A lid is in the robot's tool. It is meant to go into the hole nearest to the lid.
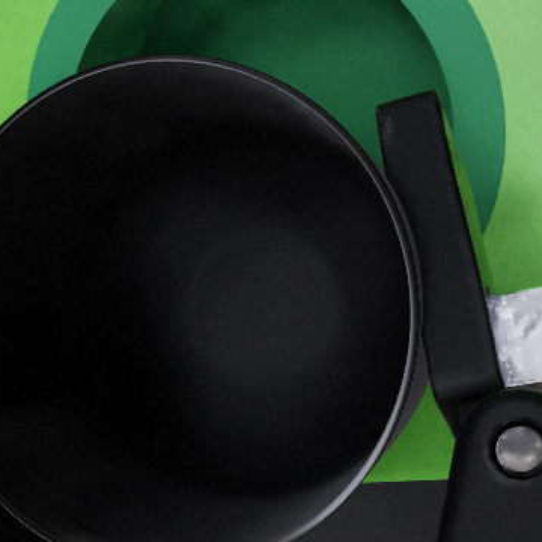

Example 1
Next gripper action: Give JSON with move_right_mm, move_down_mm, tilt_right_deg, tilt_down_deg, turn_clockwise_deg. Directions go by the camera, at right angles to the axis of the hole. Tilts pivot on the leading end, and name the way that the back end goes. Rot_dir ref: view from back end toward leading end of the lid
{"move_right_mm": -3.7, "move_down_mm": -24.3, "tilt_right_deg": 3, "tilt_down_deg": 16, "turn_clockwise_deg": 0}
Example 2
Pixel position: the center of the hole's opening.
(252, 140)
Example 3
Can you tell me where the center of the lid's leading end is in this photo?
(268, 310)
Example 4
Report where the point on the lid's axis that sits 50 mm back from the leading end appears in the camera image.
(163, 312)
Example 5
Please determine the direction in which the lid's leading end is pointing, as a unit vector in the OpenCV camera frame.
[0.30, 0.03, 0.95]
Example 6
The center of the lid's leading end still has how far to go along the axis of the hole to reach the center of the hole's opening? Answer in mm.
Can't tell exactly from nearly end-on: probably 0 to 11 mm. A side view would help.
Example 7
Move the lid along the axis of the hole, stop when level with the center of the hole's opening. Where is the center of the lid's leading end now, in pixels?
(273, 303)
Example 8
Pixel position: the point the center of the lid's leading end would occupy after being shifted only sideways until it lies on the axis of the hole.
(246, 144)
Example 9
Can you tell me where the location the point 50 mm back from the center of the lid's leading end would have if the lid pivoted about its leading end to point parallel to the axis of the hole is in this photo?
(179, 447)
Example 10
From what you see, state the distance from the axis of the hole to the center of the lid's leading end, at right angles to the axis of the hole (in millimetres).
25 mm
